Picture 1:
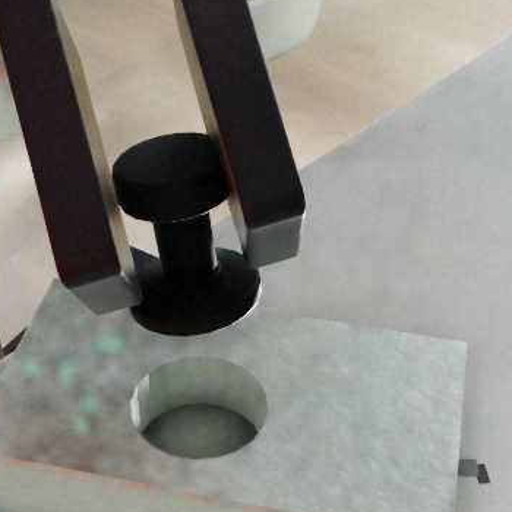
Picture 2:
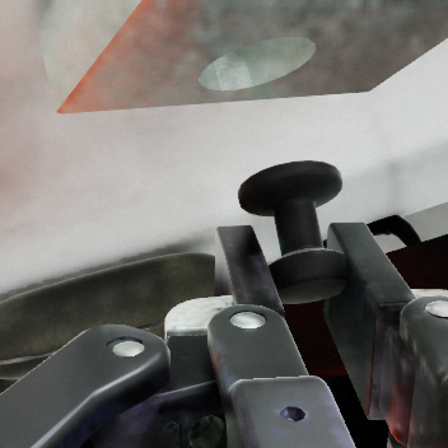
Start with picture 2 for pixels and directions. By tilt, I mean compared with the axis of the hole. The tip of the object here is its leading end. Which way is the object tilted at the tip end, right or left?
Right
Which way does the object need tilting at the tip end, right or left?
Left
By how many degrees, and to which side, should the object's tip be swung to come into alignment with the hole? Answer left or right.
4 degrees, left
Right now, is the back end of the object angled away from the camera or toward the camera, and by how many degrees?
Toward the camera, 11 degrees
